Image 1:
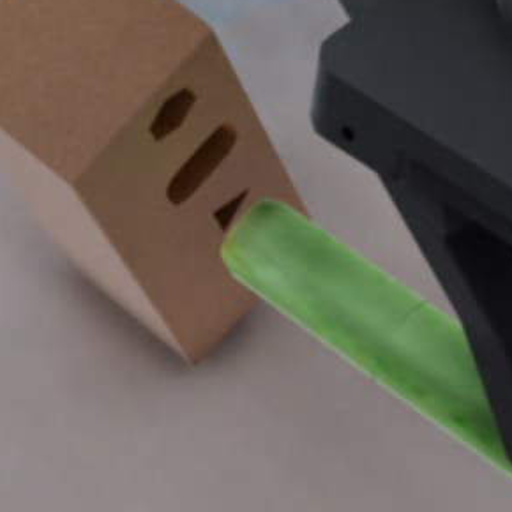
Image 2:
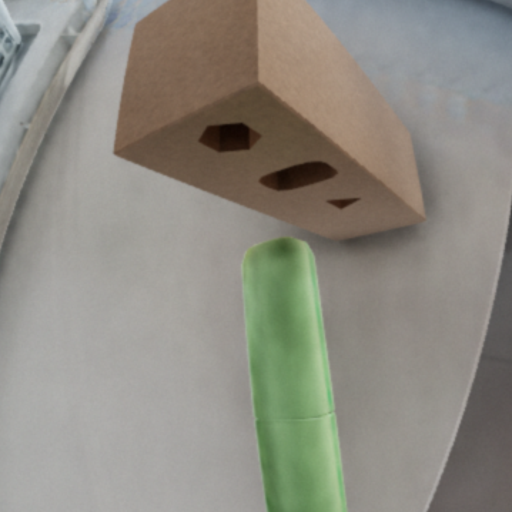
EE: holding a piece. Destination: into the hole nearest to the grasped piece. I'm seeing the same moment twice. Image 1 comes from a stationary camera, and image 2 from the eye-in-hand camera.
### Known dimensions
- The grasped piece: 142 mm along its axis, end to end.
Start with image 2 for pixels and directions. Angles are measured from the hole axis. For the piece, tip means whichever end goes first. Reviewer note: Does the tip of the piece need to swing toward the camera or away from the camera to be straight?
The tip needs to swing 2.9° toward the camera.
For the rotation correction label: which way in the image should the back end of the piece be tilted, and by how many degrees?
Left, 1.6°
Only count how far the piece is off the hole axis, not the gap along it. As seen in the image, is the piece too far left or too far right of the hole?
Too far left
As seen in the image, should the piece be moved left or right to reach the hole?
Right
